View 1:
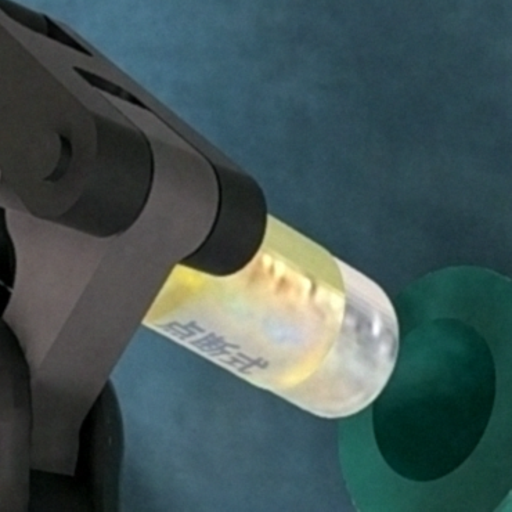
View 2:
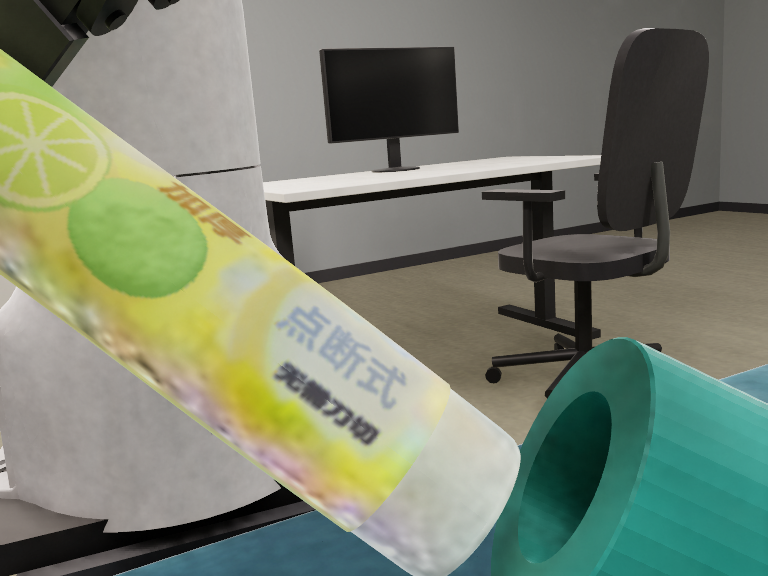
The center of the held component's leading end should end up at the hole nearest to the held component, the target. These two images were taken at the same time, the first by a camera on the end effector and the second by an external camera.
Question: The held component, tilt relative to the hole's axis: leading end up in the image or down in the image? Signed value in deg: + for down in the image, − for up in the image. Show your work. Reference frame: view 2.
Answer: Leading end at [471, 510]
50 mm back along its center line: [283, 371]
If it were straight, that would be at [258, 412]
The difference has a component of 48.0 px up in the image
At about 4.84 px/mm, that's 48.0 / 4.84 = 9.9 mm
Its rear end leans asin(9.9 / 50) = 11° that way, so its leading end points down in the image
=> 11

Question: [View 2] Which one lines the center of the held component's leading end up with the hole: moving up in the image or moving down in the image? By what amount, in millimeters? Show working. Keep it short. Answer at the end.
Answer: Leading end at [471, 510], hole at [561, 474]
Gap along the axis ≈ 14.5 mm
Pushed straight in, it lands at [532, 538]
Its miss has a component of 70.9 px down in the image
Scale that way ≈ 4.74 px/mm
Offset = 70.9 / 4.74 = 15.0 mm
=> 15.0 mm up

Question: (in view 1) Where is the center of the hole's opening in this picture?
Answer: [429, 394]

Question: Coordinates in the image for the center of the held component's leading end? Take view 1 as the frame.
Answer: [343, 346]

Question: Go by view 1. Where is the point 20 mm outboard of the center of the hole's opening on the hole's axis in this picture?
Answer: [356, 353]

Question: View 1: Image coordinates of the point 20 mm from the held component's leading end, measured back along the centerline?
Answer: [283, 312]

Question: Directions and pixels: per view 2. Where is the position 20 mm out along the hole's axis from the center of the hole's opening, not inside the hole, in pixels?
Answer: [477, 435]

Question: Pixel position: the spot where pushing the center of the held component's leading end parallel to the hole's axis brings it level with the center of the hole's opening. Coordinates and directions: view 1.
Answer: [392, 374]
